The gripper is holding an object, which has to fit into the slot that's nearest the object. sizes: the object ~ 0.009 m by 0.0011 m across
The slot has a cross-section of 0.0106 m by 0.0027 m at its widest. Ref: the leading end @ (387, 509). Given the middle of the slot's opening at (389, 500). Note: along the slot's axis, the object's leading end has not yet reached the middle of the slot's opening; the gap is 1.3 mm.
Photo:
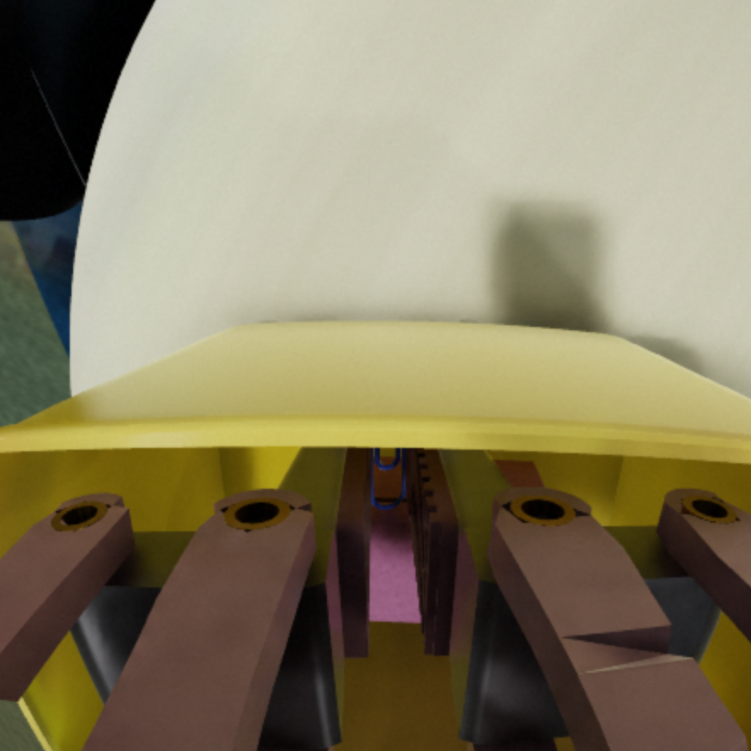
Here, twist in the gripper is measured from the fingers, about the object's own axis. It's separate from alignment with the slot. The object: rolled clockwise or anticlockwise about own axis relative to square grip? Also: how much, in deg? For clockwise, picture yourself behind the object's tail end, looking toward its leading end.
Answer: 21° anticlockwise
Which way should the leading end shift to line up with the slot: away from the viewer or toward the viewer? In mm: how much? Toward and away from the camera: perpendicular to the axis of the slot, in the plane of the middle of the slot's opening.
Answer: 7.3 mm away
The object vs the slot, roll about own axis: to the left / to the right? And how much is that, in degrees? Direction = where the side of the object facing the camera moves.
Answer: 26° right
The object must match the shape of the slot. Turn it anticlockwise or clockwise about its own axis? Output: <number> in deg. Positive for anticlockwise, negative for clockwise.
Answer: -26
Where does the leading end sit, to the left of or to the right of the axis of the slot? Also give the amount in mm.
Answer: 0.4 mm left
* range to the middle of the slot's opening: 12.5 cm
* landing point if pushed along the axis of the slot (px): (388, 514)
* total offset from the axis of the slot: 7.3 mm
